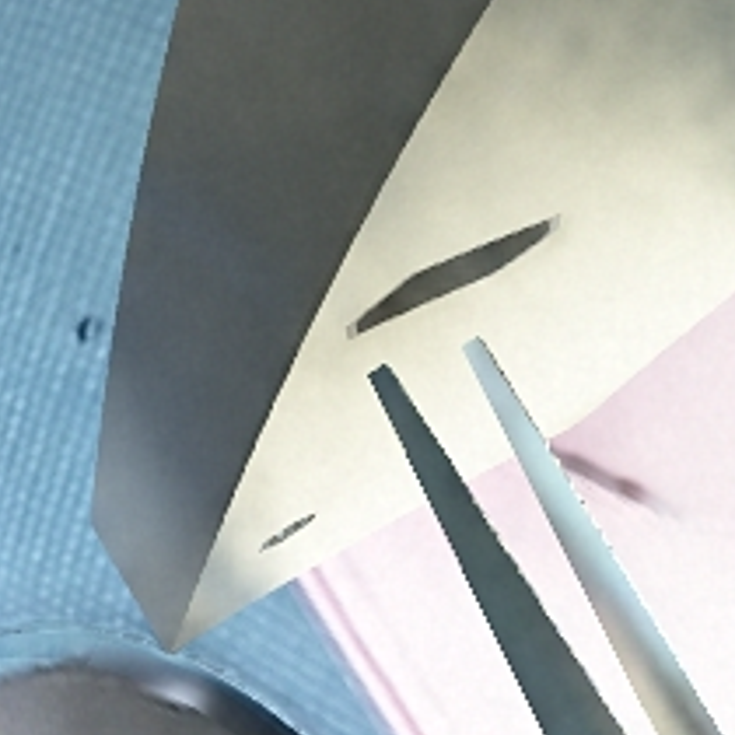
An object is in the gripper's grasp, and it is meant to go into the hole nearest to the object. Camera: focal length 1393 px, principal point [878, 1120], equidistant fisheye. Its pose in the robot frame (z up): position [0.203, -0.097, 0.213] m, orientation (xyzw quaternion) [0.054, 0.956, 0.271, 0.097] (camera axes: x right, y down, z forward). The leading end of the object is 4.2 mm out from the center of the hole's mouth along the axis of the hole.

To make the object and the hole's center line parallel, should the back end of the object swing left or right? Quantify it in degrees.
0 degrees
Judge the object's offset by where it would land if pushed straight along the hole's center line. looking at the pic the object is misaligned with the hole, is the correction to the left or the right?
to the right
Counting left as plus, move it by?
-4.6 mm
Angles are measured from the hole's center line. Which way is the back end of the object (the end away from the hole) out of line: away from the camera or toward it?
Toward it
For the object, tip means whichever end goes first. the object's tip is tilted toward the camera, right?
no
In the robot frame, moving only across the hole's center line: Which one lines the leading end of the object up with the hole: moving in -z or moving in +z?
-z
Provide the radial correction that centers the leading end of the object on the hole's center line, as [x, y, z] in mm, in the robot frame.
[-4.0, -1.4, -1.8]
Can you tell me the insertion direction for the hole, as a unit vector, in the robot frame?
[0.32, -0.95, 0.00]
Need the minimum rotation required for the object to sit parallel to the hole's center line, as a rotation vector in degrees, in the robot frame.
[-13, -4, -5]
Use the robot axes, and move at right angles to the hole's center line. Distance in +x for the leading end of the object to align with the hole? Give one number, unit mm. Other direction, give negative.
-4.0
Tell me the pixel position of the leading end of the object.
[424, 354]
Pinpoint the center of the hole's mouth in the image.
[454, 274]
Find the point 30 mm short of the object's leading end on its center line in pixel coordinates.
[624, 700]
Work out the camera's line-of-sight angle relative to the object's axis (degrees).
63 degrees
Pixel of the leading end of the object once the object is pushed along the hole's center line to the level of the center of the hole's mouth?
[397, 307]
